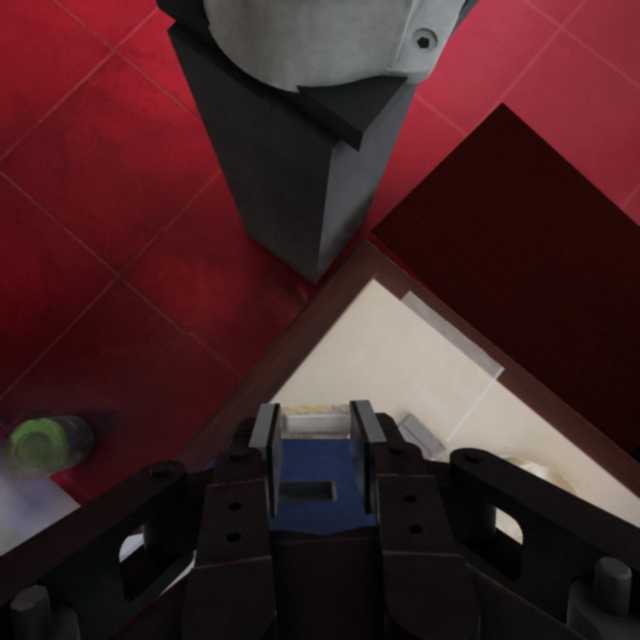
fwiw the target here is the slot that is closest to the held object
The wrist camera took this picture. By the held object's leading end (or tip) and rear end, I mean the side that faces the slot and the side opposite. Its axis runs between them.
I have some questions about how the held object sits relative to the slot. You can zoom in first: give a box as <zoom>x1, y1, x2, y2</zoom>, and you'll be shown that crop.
<zoom>160, 370, 390, 600</zoom>
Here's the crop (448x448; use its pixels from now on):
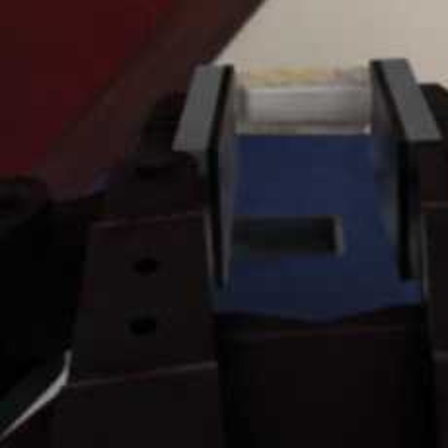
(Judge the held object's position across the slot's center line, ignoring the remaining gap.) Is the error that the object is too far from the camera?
No
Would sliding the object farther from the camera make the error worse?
No
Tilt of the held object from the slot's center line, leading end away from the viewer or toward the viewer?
Away
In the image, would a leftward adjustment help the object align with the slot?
Yes
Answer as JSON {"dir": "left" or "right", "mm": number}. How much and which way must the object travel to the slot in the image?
{"dir": "left", "mm": 8}
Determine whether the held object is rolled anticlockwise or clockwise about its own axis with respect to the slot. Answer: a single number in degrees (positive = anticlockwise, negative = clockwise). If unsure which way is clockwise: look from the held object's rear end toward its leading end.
2
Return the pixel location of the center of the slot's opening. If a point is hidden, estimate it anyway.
x=263, y=236
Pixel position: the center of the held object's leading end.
x=301, y=127
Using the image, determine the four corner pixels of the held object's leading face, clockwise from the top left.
x=235, y=119, x=363, y=114, x=367, y=135, x=235, y=140
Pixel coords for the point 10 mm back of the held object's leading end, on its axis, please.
x=301, y=83
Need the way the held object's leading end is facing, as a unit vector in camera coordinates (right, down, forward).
[0.00, 0.91, 0.41]
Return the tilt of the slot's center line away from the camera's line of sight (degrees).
47°
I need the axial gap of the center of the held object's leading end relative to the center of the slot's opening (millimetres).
34 mm
